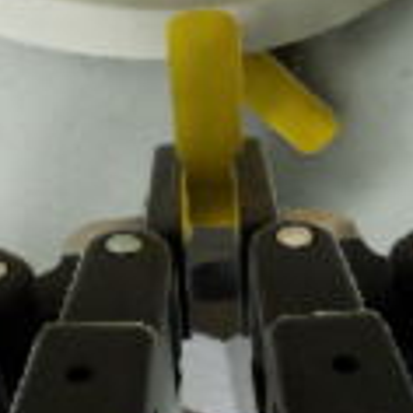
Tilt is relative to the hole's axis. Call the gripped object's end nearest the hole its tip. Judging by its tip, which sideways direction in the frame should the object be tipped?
Right

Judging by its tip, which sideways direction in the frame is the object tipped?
Left

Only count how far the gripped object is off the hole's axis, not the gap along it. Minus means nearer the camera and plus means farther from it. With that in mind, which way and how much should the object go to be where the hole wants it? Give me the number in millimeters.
-6.6 mm

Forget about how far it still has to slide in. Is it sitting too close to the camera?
No

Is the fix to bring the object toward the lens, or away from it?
Toward the lens, 6.6 mm.
